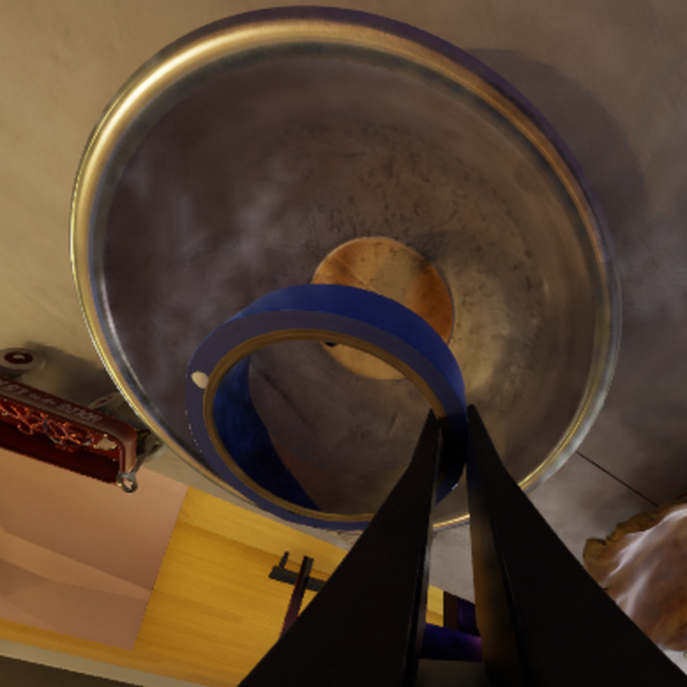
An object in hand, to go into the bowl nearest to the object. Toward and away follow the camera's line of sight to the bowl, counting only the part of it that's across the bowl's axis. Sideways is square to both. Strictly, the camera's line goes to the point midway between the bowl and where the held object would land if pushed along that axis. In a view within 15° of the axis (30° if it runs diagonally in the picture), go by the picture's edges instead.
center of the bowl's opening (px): (355, 387)
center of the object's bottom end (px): (345, 407)
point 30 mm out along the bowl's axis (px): (336, 434)
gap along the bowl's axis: 5.2 mm
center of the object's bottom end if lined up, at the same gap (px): (352, 394)
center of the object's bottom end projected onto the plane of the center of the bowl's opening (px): (348, 400)
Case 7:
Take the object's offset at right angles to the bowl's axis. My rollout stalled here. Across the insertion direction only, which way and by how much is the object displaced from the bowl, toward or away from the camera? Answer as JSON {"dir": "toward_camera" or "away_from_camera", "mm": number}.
{"dir": "away_from_camera", "mm": 7.4}
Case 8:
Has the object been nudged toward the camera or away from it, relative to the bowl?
Away from it
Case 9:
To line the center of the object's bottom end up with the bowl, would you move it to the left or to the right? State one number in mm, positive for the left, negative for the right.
-0.9
